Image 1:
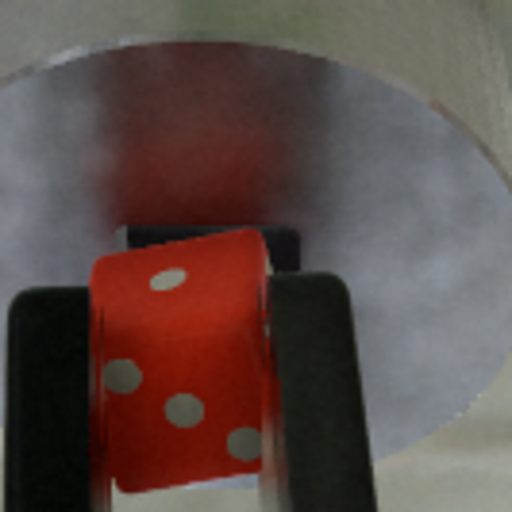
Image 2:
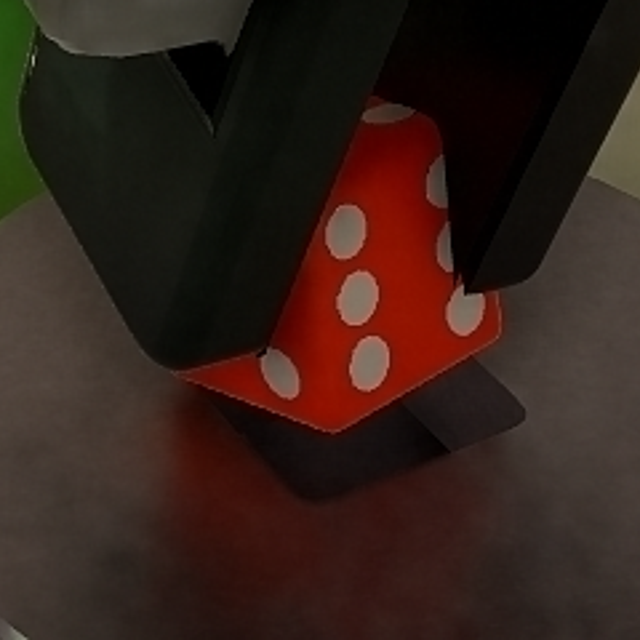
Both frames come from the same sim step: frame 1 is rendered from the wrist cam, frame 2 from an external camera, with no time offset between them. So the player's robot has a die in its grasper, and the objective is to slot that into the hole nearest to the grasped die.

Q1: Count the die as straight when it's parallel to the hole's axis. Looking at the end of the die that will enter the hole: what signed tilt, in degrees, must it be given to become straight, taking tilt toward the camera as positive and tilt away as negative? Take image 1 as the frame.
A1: 16°
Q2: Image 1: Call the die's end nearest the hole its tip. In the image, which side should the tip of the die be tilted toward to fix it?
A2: Left
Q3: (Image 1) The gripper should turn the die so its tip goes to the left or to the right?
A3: So the tip goes to the left.
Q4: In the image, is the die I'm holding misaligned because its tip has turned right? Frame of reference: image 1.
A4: Yes
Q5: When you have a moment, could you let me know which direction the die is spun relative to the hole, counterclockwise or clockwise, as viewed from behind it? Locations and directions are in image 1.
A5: Counterclockwise
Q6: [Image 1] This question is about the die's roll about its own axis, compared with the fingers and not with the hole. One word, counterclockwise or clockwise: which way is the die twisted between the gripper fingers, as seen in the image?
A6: counterclockwise
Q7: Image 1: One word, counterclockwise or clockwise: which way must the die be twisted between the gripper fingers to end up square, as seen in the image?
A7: clockwise
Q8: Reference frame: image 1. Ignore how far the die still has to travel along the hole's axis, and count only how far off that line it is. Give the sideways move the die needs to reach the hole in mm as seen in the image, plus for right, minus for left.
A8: +1.0 mm
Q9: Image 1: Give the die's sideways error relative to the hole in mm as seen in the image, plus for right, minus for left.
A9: -1.0 mm
